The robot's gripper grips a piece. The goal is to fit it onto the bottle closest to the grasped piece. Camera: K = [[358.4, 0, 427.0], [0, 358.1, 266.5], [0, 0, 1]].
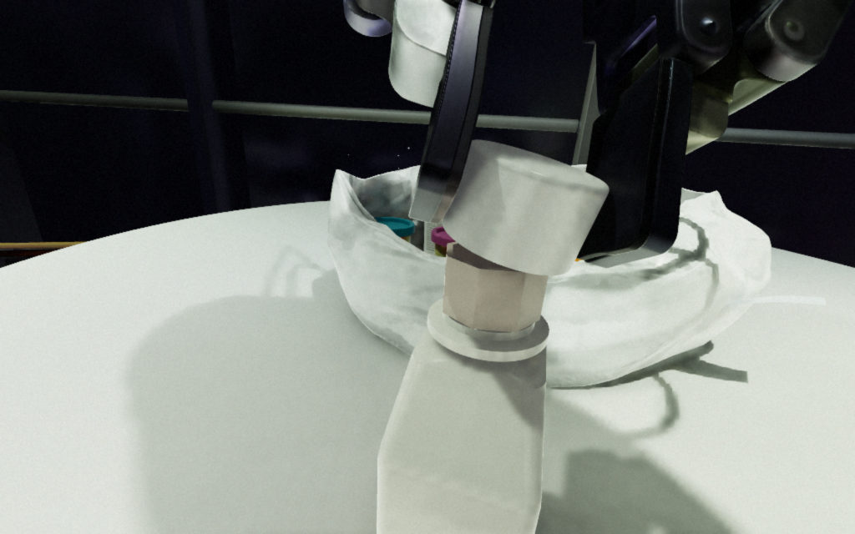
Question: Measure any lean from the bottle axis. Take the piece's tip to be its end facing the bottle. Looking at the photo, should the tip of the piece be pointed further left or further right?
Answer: It should be pointed further right.
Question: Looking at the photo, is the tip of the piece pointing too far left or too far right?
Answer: It's pointing too far left.
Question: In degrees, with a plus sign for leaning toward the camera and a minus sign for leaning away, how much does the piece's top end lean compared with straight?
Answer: +5°
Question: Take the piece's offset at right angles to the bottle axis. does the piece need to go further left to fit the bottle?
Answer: yes
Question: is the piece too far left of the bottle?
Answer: no
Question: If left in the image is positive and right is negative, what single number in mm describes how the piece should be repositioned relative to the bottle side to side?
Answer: +1.9 mm
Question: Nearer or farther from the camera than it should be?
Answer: nearer
